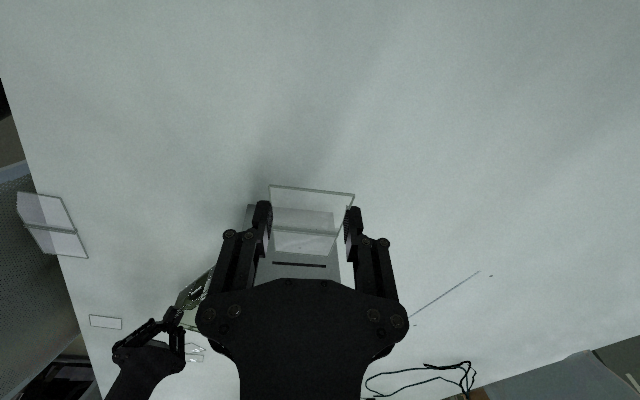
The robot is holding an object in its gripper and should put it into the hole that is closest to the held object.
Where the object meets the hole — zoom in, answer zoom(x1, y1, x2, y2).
zoom(200, 110, 410, 320)
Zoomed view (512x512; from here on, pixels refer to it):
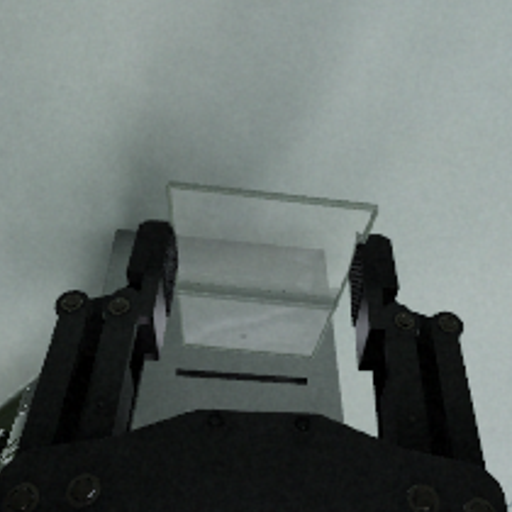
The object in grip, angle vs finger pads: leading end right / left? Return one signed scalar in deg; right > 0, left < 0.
-2
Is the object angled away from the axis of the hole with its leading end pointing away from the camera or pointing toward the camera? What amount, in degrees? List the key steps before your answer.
Leading end at x=248, y=350
50 mm back along its center line: x=257, y=297
If it were straight, that would be at x=270, y=258
The difference has a component of 36.0 px toward the camera
At about 2.36 px/mm, that's 36.0 / 2.36 = 15.3 mm
Its back end leans asin(15.3 / 50) = 18° that way, so its leading end points away from the camera
Answer: 18° away
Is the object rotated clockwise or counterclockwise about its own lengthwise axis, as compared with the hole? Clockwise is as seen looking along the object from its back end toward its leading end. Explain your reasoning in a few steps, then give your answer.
Across its leading end, its midline runs from x=182, y=344 to x=313, y=357
Matched to the hole, that would run from x=182, y=348 to x=313, y=353
So it's rolled about 4° clockwise
Answer: Clockwise
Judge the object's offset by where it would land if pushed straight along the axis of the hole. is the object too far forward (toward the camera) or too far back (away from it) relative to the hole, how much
too far back, 2.5 mm
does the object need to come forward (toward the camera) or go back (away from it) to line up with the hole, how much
forward, 2.5 mm
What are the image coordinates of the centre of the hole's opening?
x=242, y=376
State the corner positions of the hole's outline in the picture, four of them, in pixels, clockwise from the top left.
x=176, y=368, x=306, y=377, x=307, y=384, x=175, y=375
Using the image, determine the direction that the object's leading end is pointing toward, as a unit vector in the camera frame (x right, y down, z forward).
[-0.11, 0.50, 0.86]
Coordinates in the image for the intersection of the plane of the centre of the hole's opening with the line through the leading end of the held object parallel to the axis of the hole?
x=243, y=371
